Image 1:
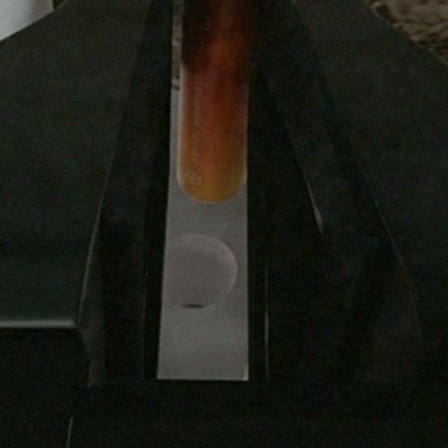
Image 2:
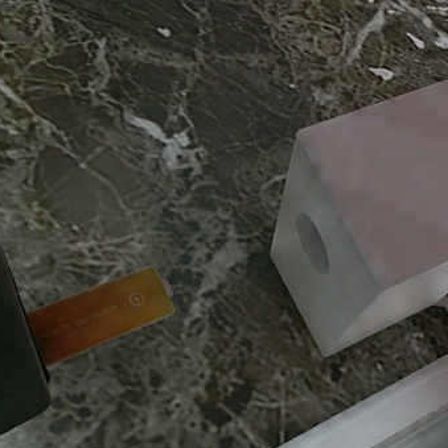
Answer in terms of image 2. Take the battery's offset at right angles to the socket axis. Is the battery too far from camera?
No
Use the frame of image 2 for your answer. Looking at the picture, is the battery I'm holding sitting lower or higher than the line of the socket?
higher
